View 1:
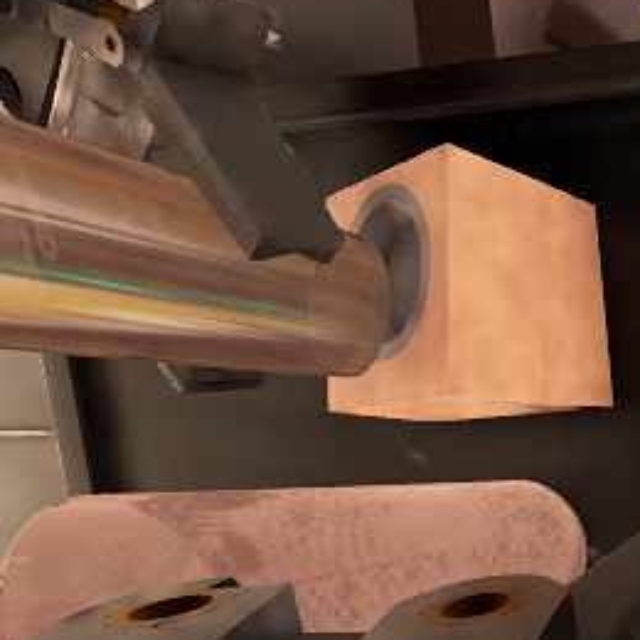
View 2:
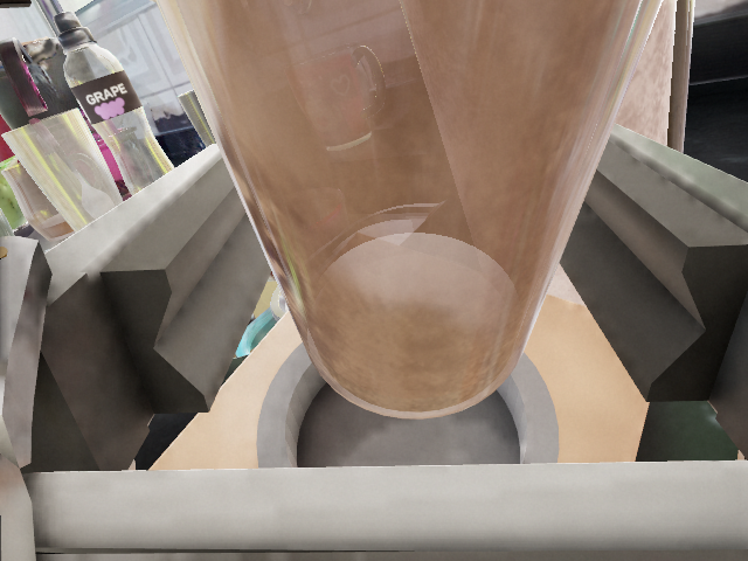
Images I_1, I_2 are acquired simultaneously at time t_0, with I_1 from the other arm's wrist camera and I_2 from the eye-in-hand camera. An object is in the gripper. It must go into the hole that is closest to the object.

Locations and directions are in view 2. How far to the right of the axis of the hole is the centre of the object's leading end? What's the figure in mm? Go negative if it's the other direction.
3.8
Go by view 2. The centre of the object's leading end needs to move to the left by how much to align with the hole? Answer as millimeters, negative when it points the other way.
3.8
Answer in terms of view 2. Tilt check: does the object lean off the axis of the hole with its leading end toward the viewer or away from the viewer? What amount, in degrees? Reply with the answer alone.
1° away
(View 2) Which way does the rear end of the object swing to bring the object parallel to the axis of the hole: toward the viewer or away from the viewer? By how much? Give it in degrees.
1° away
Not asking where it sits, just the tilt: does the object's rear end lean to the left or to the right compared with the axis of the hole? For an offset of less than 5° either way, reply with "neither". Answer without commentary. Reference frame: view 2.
neither
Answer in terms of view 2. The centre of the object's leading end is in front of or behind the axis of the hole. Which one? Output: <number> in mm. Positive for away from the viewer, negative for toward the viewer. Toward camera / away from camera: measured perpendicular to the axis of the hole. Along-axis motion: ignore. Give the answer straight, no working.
17.9
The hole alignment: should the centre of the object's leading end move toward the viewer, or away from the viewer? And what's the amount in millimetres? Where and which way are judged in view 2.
17.9 mm toward
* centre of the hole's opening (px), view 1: [383, 273]
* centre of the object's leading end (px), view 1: [359, 309]
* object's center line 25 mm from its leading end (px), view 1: [270, 290]
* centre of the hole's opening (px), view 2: [403, 413]
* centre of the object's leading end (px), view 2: [413, 322]
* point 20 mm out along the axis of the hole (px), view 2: [398, 364]
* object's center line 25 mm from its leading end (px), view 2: [411, 246]
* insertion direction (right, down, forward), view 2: [0.09, 0.69, 0.72]
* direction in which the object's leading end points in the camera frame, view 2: [0.07, 0.67, 0.74]
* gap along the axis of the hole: 10.4 mm
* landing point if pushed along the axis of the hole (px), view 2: [414, 348]
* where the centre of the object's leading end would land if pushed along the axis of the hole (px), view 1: [392, 315]
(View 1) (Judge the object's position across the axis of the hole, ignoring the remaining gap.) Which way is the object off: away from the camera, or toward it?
toward
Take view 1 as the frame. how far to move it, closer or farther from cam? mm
farther, 10.4 mm
